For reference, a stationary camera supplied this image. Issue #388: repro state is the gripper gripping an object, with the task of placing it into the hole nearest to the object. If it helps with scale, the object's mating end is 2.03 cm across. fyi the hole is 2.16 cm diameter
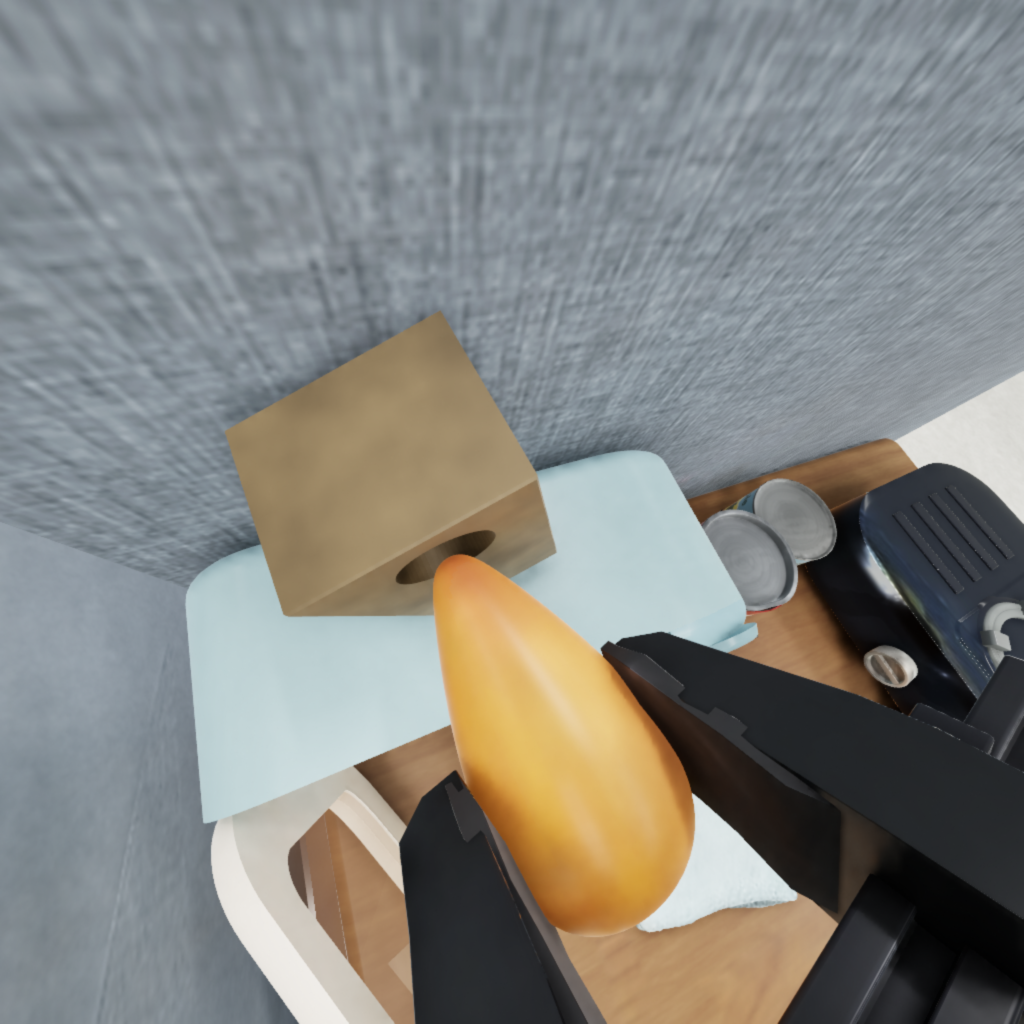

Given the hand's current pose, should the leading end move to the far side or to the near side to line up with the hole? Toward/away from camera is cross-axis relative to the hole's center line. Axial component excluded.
far side
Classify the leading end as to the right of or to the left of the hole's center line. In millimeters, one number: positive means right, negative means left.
0
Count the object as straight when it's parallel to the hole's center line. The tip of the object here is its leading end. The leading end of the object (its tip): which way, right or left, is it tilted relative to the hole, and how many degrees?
Left, 5°
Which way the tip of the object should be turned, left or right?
It should be turned to the right.
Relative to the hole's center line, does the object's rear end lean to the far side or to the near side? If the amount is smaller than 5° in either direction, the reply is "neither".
neither
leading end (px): [447, 558]
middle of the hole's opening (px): [447, 558]
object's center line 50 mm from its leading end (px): [604, 825]
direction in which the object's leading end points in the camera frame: [-0.53, -0.80, 0.28]
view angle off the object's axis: 75°
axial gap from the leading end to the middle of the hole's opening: 1 mm
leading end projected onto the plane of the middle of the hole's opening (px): [445, 553]
